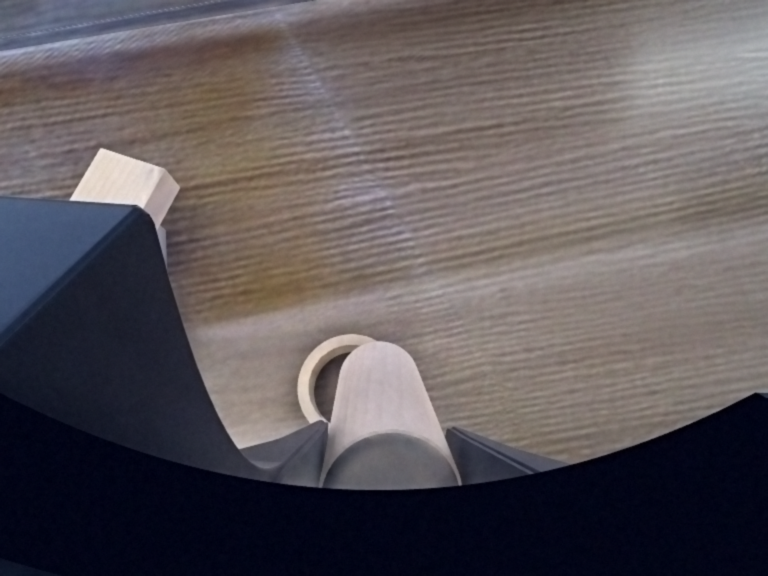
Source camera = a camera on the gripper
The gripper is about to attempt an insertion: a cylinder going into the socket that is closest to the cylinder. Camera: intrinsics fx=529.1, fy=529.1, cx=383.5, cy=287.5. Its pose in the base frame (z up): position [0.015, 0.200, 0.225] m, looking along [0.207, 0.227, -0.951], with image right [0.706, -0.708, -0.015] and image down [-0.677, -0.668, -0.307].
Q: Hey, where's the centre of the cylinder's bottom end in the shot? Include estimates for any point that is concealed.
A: (379, 380)
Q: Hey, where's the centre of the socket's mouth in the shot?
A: (350, 385)
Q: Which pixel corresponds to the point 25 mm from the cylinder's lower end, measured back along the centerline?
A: (380, 401)
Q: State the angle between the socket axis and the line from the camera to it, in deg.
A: 9
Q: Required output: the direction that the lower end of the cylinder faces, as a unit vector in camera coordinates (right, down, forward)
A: [-0.03, -0.10, 0.99]
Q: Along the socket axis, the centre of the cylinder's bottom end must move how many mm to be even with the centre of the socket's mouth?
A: Unclear from nearly end-on: roughly 0 to 17 mm. A side view would help.
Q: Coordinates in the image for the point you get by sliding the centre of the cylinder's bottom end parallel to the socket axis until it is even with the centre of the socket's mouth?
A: (379, 383)
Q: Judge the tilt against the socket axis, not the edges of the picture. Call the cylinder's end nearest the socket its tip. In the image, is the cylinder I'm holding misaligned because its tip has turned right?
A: No
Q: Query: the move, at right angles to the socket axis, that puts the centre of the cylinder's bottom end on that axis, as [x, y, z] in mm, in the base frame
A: [-8.6, 7.7, 0.0]
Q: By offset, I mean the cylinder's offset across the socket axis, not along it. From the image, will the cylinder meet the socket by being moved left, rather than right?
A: Yes
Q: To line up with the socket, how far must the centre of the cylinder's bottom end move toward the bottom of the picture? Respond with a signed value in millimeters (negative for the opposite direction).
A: 0.6
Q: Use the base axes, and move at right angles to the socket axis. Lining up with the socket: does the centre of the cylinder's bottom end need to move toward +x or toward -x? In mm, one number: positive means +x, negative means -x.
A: -8.6
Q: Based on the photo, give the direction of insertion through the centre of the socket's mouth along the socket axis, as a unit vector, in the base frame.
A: [0.00, 0.00, -1.00]
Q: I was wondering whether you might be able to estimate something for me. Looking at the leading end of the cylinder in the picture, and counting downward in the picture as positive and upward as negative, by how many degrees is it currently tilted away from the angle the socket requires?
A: -23°
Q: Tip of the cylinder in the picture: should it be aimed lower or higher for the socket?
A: lower
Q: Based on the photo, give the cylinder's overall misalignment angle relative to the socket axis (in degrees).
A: 24
